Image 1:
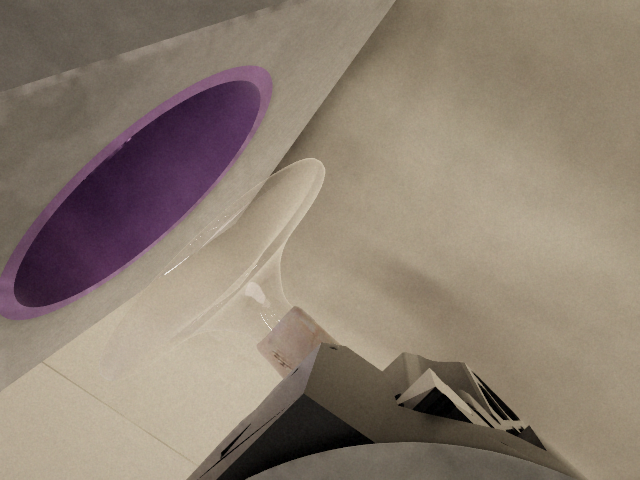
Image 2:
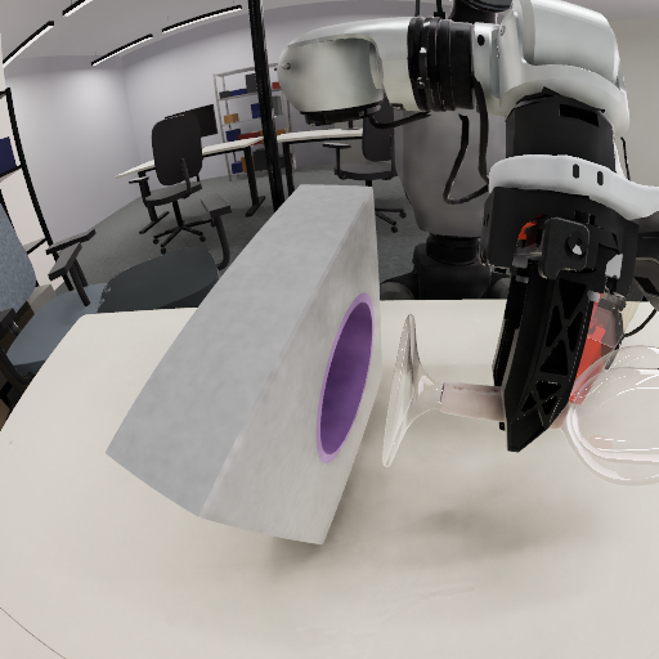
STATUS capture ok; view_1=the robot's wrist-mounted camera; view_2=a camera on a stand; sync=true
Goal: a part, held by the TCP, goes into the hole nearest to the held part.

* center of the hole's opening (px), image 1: (149, 198)
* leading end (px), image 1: (217, 267)
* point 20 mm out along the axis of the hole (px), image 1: (208, 258)
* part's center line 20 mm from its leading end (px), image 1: (278, 327)
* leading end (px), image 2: (398, 390)
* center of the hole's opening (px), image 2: (351, 379)
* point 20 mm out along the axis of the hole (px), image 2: (393, 388)
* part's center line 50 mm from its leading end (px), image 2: (506, 404)
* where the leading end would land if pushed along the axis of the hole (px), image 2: (350, 379)
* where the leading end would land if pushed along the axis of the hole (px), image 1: (149, 198)
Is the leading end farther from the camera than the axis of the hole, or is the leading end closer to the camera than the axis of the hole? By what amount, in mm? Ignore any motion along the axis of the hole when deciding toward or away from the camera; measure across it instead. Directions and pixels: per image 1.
farther, 0.2 mm
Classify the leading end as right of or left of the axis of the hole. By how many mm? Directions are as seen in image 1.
left, 0.1 mm
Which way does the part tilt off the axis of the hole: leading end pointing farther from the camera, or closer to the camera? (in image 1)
farther
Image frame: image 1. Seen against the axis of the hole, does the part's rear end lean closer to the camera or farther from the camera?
closer
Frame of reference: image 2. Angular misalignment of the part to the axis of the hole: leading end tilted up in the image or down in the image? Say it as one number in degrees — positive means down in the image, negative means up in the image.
4
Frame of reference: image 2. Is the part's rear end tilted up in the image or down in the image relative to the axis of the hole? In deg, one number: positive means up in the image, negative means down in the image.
4
